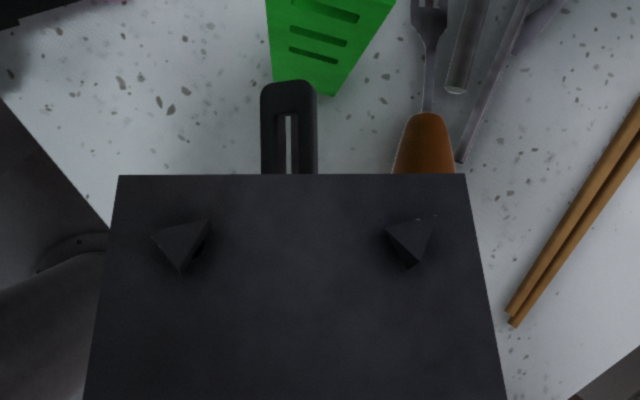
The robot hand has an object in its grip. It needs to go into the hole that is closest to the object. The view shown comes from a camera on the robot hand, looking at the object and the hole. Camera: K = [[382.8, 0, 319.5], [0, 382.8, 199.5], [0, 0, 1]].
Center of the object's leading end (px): (288, 82)
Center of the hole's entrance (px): (318, 36)
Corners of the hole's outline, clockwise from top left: (289, 24), (348, 41), (344, 47), (289, 31)
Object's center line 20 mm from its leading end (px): (289, 154)
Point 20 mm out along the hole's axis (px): (301, 105)
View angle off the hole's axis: 70 deg
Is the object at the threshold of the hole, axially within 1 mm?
No
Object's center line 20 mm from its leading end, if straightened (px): (271, 152)
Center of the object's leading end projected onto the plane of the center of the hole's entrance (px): (300, 28)
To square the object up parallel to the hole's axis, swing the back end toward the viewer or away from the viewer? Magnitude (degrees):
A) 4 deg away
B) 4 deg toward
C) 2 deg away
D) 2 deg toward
A
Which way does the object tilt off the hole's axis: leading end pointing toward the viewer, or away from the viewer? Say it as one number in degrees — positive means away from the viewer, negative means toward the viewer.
+4
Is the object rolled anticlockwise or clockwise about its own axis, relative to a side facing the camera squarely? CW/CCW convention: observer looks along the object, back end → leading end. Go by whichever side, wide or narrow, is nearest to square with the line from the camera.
Anticlockwise
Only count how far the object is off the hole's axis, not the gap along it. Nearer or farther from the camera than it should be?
nearer
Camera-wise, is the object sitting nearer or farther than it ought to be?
nearer
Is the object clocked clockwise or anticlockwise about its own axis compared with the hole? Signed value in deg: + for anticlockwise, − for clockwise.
+26
